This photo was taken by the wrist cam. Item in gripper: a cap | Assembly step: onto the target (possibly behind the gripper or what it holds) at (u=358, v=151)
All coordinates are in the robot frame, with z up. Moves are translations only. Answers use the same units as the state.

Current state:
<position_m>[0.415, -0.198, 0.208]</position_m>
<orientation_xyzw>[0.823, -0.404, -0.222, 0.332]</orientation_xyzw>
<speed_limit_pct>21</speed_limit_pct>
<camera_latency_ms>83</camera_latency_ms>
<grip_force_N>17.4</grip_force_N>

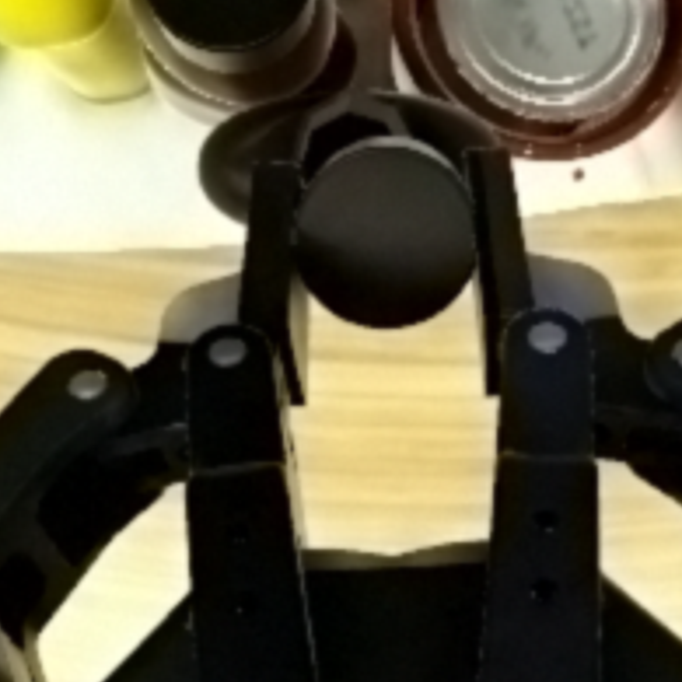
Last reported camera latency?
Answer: 83 ms
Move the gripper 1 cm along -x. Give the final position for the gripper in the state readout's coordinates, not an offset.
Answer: [0.405, -0.198, 0.208]
